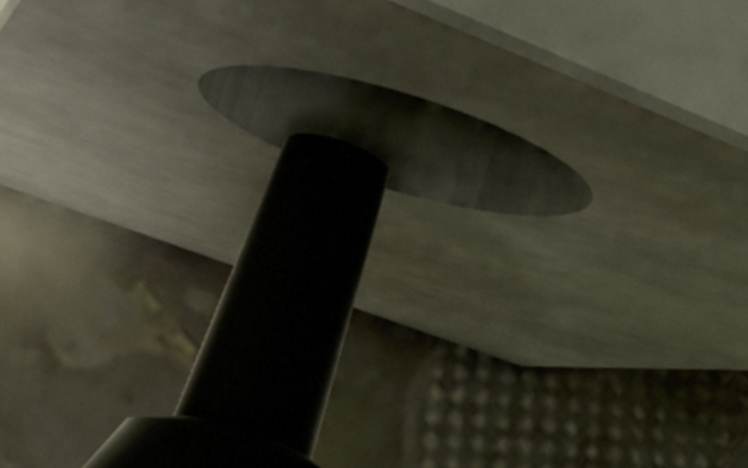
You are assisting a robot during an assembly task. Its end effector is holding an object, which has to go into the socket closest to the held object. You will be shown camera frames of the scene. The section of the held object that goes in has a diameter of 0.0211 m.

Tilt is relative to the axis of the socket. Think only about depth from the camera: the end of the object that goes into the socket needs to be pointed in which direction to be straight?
Toward the camera
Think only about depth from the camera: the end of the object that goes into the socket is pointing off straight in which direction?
Away from the camera
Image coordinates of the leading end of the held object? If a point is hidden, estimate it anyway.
(337, 158)
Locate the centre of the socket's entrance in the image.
(394, 146)
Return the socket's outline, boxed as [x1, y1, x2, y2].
[198, 65, 592, 215]
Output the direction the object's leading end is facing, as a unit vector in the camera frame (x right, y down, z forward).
[0.28, -0.88, 0.39]
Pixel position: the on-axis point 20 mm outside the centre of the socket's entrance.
(302, 448)
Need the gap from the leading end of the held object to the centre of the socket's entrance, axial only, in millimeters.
1.8
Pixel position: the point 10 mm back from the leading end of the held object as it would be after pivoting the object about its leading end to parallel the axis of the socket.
(290, 305)
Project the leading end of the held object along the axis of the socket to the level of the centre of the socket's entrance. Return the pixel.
(344, 133)
